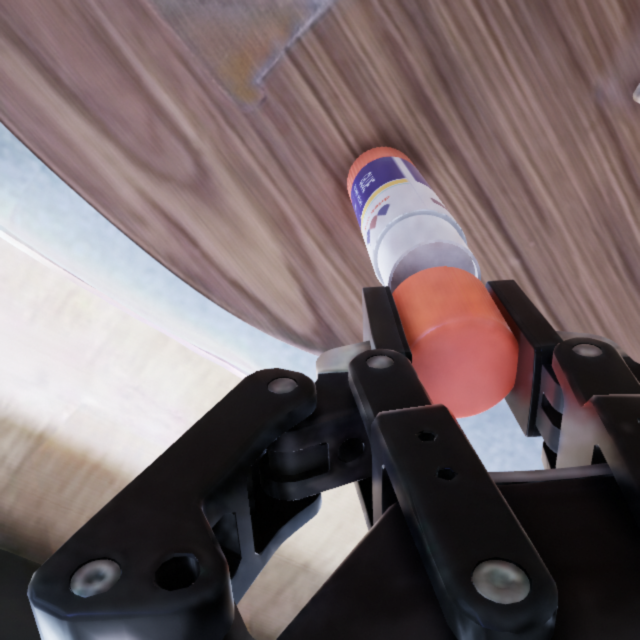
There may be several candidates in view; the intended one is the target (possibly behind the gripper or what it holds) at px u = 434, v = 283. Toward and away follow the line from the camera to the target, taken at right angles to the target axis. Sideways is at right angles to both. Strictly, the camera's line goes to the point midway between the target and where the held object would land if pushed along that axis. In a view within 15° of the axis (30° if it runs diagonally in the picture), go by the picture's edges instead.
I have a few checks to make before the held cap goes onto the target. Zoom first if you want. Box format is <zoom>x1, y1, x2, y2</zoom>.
<zoom>330, 210, 540, 420</zoom>
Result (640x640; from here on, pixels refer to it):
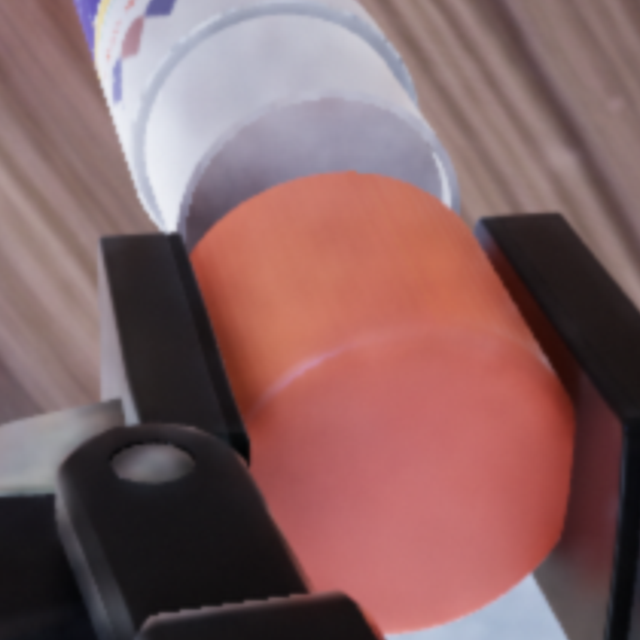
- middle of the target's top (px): [318, 224]
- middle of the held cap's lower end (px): [328, 320]
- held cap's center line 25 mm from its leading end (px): [401, 488]
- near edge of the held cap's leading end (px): [261, 190]
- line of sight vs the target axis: 27°
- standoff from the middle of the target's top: 6 mm
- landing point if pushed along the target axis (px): [312, 288]
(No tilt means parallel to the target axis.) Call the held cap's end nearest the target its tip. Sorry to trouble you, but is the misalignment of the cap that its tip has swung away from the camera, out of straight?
No
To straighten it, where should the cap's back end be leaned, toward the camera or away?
It should be leaned toward the camera.
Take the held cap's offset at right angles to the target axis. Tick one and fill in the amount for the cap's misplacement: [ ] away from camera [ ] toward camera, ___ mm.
Away from camera, 5 mm
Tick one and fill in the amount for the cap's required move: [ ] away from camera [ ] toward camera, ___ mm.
Toward camera, 5 mm
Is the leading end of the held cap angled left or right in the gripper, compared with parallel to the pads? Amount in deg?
left, 1°
